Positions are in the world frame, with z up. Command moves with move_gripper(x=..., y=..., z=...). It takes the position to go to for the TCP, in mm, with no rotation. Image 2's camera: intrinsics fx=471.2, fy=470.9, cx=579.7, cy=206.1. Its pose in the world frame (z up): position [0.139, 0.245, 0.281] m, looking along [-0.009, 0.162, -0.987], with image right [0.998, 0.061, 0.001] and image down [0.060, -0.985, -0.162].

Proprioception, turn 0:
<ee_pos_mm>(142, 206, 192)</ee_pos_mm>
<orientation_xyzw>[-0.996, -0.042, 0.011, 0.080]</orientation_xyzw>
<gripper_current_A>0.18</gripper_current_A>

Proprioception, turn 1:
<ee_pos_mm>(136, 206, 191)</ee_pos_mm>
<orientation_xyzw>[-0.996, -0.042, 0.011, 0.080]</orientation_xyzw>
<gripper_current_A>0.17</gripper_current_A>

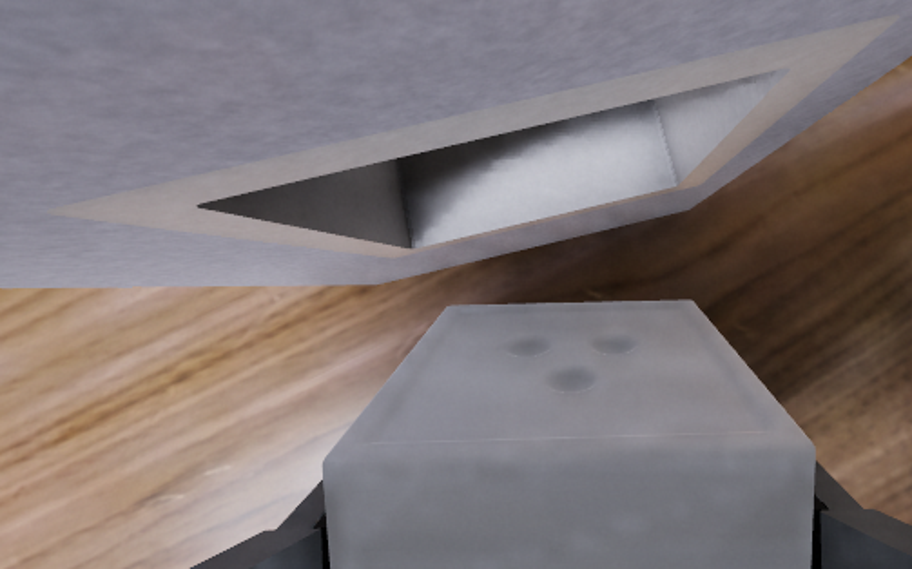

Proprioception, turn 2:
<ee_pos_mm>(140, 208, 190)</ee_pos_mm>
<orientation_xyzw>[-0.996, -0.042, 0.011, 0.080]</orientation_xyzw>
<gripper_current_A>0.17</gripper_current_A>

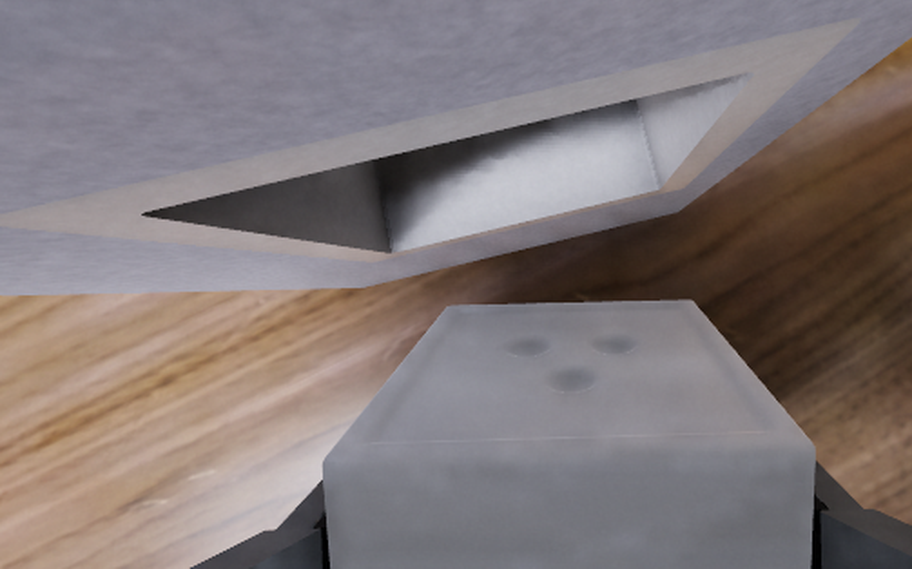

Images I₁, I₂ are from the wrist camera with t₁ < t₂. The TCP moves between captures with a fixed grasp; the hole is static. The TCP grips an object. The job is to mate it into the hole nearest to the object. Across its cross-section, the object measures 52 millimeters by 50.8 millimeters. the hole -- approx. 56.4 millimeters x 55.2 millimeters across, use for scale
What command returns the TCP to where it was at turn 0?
move_gripper(x=142, y=206, z=192)
